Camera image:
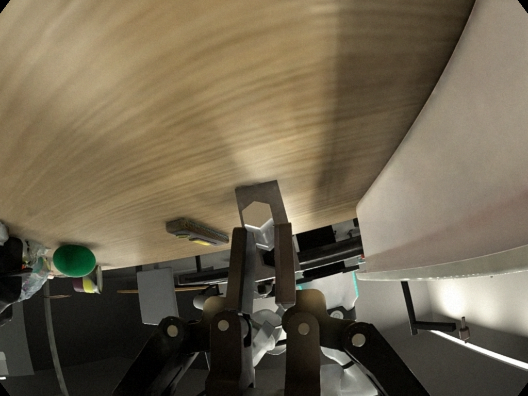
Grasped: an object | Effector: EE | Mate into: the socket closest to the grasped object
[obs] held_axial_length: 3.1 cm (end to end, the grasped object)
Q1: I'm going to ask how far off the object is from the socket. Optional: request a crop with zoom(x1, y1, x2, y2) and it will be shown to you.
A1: zoom(220, 190, 320, 290)
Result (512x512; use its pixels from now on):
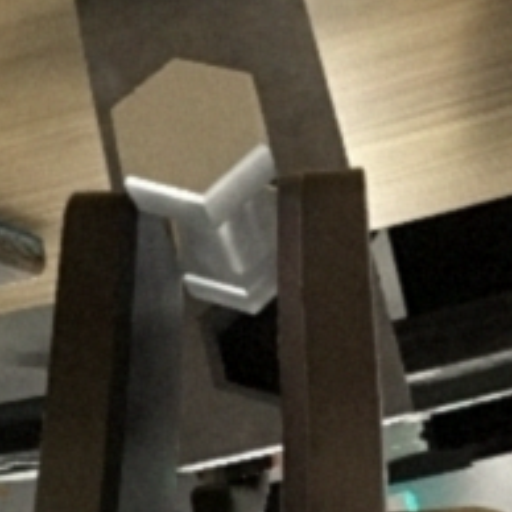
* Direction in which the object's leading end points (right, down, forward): [0.15, 0.49, 0.86]
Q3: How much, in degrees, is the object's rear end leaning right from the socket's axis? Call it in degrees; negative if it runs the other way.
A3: -6
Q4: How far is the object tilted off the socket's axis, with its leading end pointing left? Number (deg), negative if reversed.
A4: -6
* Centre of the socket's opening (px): (268, 338)
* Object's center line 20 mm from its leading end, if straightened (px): (235, 212)
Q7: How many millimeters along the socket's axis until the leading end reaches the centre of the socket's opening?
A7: Hard to tell when looking along the axis: about 24 to 40 mm. A side view would help.
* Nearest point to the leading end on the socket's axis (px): (266, 301)
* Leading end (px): (242, 254)
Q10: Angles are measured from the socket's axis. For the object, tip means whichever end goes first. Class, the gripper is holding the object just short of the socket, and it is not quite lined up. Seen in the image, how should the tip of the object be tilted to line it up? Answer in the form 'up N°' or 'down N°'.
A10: up 9°
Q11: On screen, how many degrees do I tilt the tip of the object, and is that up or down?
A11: 9°, up
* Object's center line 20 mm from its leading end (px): (210, 180)
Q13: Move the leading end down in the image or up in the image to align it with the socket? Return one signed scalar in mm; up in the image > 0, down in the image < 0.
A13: -5.0
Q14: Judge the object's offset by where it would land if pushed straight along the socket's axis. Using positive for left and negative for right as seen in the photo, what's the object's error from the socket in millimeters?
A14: +2.5 mm
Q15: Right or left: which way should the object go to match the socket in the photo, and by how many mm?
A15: Right, 2.5 mm
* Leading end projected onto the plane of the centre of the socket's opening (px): (249, 301)
